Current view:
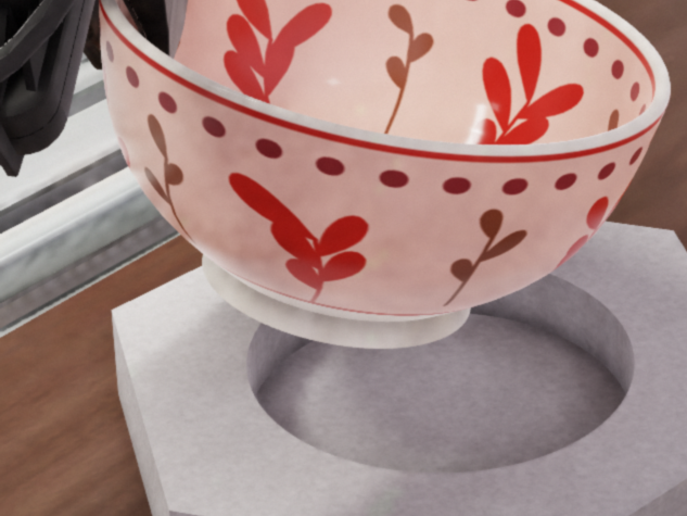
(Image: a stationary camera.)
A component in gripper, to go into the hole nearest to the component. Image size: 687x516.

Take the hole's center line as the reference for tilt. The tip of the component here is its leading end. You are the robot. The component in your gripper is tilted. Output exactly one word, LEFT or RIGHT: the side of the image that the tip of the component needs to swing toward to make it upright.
RIGHT
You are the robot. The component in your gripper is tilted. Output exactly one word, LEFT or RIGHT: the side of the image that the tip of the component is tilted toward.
LEFT
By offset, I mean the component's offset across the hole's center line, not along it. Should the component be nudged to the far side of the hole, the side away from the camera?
No
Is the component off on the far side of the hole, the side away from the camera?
Yes
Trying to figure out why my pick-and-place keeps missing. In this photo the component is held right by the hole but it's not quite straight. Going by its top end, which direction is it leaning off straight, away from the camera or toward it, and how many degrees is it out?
Away from the camera, 6°
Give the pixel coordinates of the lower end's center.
(337, 281)
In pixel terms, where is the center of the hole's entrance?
(440, 357)
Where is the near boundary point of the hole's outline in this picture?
(445, 472)
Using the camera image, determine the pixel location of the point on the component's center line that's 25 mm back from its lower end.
(359, 170)
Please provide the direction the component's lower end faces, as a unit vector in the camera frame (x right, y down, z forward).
[-0.19, 0.88, 0.44]
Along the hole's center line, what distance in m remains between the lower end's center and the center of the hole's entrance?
0.015 m
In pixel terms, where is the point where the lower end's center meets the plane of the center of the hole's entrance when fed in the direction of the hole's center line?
(338, 342)
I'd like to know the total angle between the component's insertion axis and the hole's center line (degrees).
13
